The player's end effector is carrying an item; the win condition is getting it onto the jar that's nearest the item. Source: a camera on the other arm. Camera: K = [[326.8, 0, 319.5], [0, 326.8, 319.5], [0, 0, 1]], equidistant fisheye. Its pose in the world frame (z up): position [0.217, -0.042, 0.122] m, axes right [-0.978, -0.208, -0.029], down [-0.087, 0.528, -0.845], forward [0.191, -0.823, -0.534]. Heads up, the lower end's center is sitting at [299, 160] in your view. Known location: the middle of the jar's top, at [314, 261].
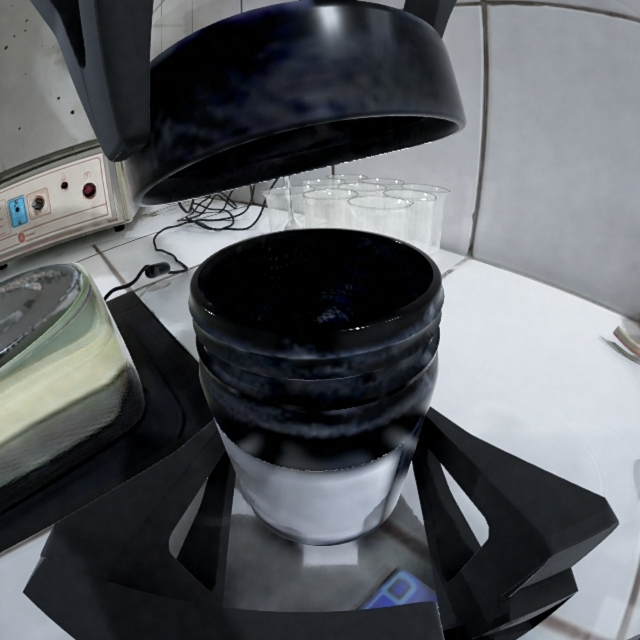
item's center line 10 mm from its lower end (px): [287, 115]
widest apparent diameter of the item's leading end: 342 px
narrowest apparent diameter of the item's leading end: 47 px
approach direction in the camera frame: [0.03, 0.84, 0.53]
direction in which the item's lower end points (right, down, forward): [0.22, 0.90, 0.36]
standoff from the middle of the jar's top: 23 mm
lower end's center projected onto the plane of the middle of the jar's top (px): [304, 266]
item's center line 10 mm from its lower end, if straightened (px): [297, 112]
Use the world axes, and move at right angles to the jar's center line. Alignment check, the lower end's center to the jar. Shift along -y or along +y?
-y
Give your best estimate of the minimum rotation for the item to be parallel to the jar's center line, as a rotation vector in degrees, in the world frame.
[-8, -13, 0]
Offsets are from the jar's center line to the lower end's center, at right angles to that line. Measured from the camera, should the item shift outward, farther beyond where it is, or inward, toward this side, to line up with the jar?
Outward
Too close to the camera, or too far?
Too close.
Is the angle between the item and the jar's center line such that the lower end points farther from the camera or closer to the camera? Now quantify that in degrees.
11° closer
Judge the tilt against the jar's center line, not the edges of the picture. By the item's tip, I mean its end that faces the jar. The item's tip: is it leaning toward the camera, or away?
toward
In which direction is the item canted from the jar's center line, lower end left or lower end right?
right
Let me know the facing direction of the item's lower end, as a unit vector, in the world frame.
[-0.23, 0.13, -0.96]
